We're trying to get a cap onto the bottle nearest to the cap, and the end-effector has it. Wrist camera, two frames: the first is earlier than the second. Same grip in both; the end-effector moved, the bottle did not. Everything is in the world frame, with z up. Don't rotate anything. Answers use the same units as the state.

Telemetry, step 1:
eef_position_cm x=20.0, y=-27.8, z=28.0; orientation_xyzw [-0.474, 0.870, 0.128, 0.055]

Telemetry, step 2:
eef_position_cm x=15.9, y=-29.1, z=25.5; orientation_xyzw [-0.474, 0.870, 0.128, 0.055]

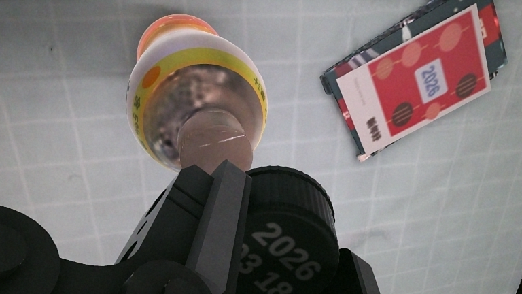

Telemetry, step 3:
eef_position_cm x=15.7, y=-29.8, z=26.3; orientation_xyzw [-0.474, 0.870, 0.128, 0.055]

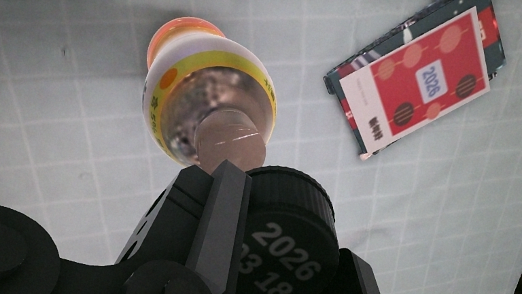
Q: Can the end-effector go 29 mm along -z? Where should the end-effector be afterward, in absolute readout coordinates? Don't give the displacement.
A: x=15.7, y=-29.8, z=23.4
